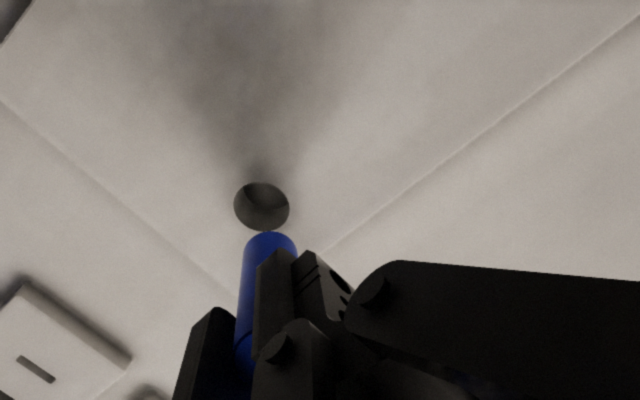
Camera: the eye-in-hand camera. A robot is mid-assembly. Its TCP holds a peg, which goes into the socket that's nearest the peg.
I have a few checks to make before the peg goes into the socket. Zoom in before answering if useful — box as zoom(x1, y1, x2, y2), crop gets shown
zoom(210, 160, 370, 320)
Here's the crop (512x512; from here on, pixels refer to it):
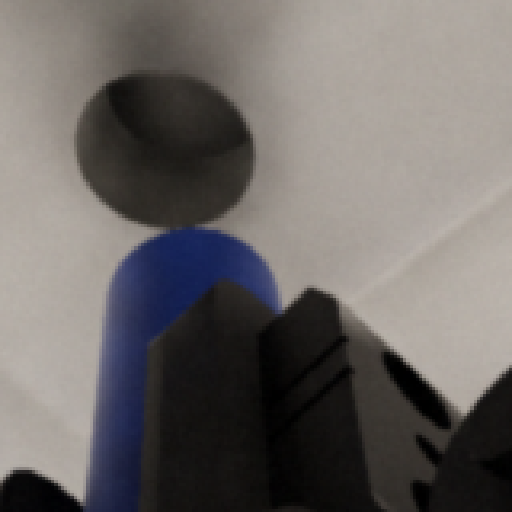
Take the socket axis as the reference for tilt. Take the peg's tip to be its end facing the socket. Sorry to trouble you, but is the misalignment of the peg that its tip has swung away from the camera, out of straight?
Yes
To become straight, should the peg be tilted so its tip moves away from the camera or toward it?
It should be tilted so its tip moves toward the camera.
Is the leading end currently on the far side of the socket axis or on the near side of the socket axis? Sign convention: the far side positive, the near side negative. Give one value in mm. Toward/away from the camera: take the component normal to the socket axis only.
8
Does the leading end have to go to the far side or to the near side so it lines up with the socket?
near side
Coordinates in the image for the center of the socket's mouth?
[164, 152]
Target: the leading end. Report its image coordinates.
[193, 306]
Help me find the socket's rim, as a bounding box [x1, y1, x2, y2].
[75, 71, 252, 228]
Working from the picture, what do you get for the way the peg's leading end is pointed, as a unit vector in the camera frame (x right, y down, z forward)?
[-0.09, -0.34, 0.94]
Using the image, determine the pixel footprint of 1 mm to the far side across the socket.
9.2
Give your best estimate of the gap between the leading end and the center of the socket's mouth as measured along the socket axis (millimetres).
11 mm
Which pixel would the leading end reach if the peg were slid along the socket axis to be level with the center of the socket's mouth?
[212, 238]
